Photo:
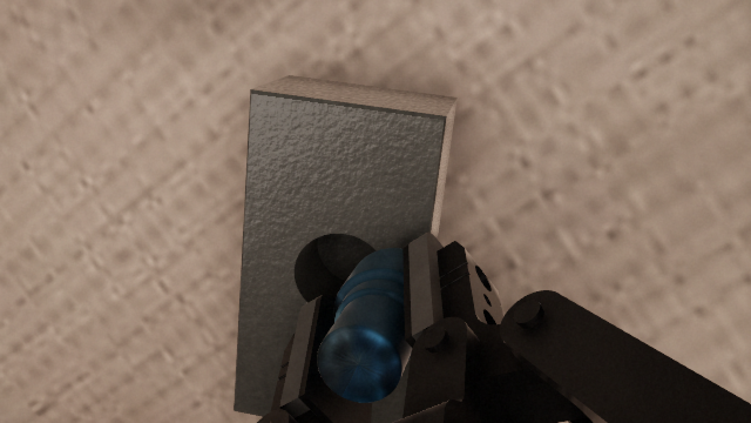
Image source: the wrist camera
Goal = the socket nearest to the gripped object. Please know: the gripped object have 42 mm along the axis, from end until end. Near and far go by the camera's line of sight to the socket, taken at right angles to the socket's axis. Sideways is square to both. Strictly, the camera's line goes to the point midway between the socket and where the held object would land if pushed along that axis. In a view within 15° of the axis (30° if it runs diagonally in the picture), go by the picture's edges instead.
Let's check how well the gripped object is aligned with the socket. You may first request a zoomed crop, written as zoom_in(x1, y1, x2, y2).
zoom_in(150, 43, 530, 423)
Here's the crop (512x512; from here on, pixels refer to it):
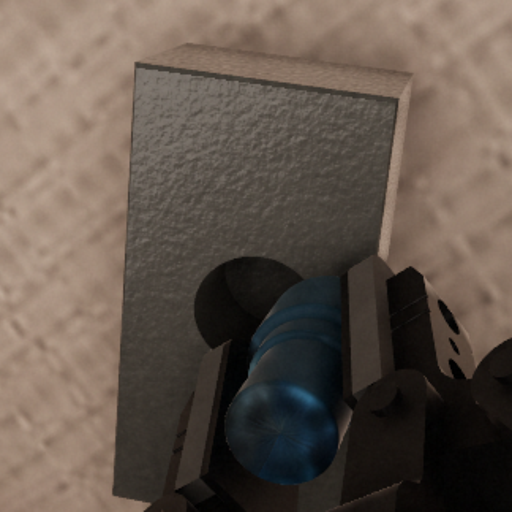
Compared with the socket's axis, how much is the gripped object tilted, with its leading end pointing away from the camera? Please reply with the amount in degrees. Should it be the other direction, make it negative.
1
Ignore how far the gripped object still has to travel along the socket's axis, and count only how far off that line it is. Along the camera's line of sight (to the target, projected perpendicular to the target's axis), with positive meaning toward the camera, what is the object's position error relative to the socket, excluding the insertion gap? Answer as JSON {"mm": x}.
{"mm": 9.2}
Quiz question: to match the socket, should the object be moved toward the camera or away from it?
Away from it
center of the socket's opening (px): (256, 314)
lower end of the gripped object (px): (333, 334)
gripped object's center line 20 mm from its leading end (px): (314, 376)
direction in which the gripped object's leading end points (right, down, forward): [0.19, -0.26, 0.95]
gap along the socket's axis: 11.5 mm
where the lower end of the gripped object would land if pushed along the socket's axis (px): (342, 311)
